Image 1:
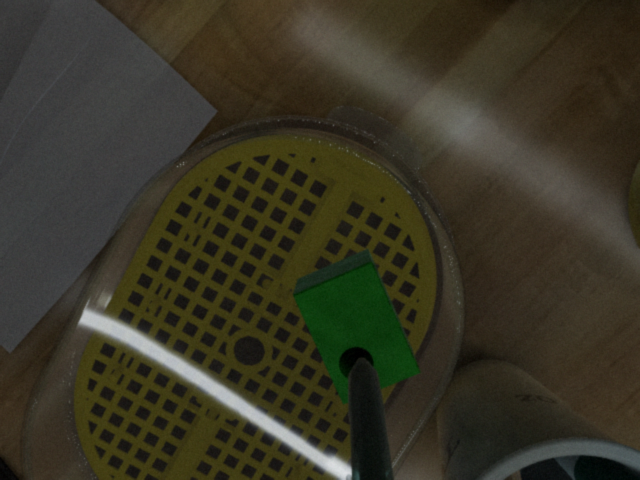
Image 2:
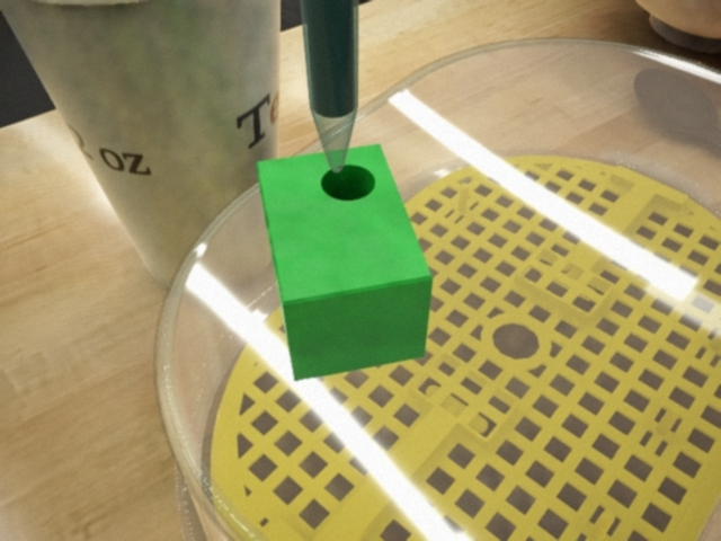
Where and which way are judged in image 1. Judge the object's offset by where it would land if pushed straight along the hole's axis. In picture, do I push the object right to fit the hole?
No
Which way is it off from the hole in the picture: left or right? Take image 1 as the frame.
Right
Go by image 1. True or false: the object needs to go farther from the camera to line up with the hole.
True
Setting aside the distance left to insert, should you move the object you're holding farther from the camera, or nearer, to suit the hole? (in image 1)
Farther
